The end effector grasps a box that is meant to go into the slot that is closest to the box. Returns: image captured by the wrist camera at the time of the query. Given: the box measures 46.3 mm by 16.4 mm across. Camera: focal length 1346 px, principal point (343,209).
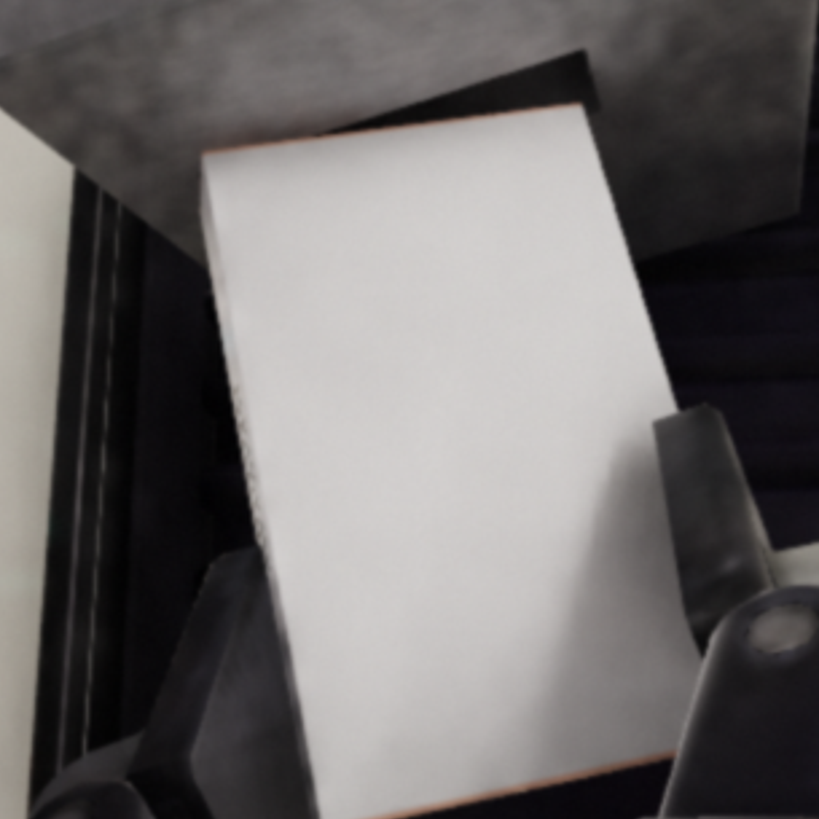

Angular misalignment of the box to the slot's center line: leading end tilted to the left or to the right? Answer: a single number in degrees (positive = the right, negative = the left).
0
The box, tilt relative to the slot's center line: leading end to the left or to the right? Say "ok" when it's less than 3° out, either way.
ok
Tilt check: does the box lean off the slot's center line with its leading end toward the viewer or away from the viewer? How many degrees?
Away, 1°
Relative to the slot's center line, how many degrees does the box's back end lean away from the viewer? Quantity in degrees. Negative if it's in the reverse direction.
-1
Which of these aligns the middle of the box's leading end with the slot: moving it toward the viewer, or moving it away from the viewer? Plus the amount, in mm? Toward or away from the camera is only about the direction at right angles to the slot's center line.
Toward, 1.2 mm
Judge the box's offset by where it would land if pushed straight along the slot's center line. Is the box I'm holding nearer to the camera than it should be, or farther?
It's farther than it should be.
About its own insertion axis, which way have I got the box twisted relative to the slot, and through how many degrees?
Clockwise, through 23 degrees.
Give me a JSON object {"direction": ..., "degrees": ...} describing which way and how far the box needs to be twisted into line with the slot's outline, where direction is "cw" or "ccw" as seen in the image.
{"direction": "ccw", "degrees": 23}
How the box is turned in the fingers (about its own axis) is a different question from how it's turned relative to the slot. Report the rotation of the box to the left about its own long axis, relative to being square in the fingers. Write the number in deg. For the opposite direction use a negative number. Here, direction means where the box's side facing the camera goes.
-28
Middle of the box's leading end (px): (387,157)
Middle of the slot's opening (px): (403,141)
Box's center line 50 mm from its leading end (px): (485,563)
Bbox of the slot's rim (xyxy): [195, 48, 602, 222]
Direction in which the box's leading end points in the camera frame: [-0.20, -0.89, 0.40]
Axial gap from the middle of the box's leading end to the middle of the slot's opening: 0.9 mm
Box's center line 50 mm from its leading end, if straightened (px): (487,564)
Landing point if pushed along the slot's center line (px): (385,150)
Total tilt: 1°
